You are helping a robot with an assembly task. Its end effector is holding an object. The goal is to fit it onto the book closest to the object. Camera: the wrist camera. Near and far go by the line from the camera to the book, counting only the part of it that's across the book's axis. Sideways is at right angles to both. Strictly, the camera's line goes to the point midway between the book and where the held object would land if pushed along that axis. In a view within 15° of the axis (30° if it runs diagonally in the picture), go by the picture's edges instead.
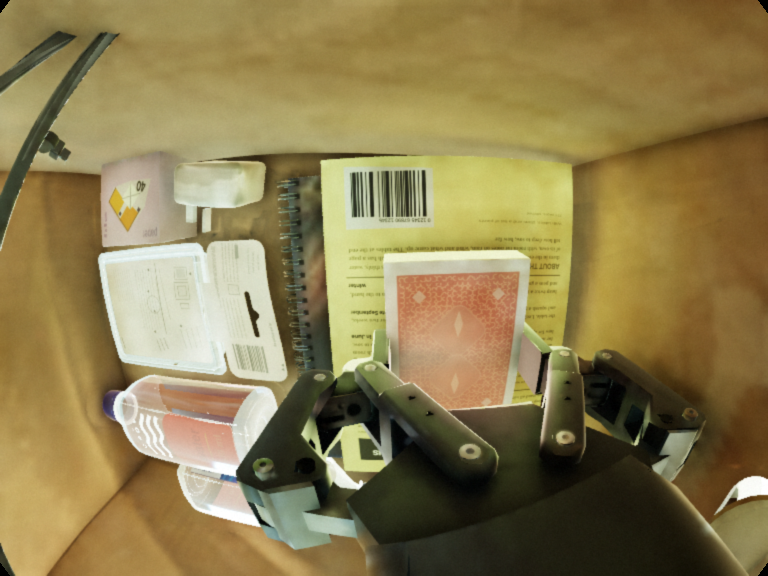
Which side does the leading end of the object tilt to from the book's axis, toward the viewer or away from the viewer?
toward

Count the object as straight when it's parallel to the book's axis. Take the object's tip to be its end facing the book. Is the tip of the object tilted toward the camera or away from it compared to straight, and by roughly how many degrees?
Toward the camera, 5°

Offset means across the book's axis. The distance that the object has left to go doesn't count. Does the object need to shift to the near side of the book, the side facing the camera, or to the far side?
far

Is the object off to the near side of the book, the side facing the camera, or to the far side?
near
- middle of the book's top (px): (452, 342)
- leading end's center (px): (450, 337)
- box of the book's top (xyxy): [317, 160, 572, 472]
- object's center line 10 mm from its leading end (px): (453, 346)
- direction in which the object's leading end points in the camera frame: [0.02, -0.31, 0.95]
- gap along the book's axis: 11 mm
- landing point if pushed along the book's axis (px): (447, 330)
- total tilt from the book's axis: 5°
